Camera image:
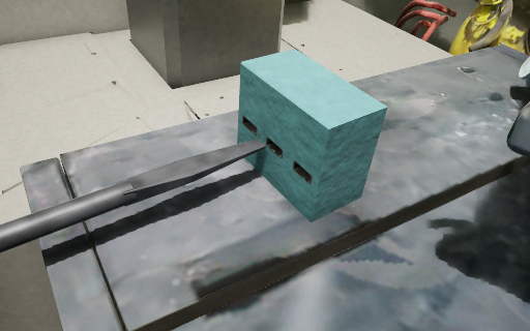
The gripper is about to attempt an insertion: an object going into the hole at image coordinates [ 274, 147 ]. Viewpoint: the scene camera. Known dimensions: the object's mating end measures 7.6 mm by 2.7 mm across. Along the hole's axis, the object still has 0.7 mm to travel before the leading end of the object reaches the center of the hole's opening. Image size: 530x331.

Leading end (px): (262, 142)
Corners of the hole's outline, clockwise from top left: (267, 137), (282, 150), (281, 158), (266, 145)
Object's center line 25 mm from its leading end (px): (200, 165)
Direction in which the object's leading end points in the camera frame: [0.81, -0.32, 0.50]
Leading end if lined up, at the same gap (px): (272, 148)
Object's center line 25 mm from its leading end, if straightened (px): (199, 165)
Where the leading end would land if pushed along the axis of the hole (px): (263, 142)

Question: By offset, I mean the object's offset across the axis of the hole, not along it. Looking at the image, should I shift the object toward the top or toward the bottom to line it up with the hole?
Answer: Shift it toward the bottom of the image.

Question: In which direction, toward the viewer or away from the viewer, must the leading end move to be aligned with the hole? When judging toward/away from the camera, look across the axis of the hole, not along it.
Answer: Toward

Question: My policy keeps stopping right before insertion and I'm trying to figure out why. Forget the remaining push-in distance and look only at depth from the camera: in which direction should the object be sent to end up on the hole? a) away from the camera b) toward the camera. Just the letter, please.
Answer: b
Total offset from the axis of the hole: 6.4 mm
